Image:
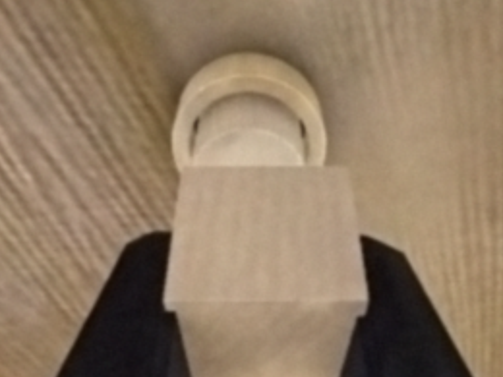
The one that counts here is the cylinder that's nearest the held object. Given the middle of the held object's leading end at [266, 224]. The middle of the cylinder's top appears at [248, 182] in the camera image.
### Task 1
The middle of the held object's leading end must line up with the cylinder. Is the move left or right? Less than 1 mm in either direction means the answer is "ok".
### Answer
left
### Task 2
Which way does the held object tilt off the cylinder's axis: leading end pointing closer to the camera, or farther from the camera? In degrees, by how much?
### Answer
closer, 9°
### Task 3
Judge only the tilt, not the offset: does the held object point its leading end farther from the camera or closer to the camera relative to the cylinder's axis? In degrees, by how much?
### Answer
closer, 9°
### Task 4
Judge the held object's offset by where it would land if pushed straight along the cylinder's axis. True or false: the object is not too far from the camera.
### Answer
True
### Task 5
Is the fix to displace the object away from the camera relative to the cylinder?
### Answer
Yes
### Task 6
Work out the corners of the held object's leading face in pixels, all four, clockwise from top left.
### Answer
[181, 164], [349, 165], [333, 271], [198, 271]
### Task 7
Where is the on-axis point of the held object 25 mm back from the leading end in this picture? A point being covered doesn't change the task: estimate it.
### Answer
[266, 331]
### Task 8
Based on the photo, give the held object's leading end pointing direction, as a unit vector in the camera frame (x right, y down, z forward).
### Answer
[-0.02, -0.79, 0.61]
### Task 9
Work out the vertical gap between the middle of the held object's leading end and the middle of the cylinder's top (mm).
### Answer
30.3 mm
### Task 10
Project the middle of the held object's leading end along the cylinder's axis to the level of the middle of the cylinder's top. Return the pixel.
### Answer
[264, 147]
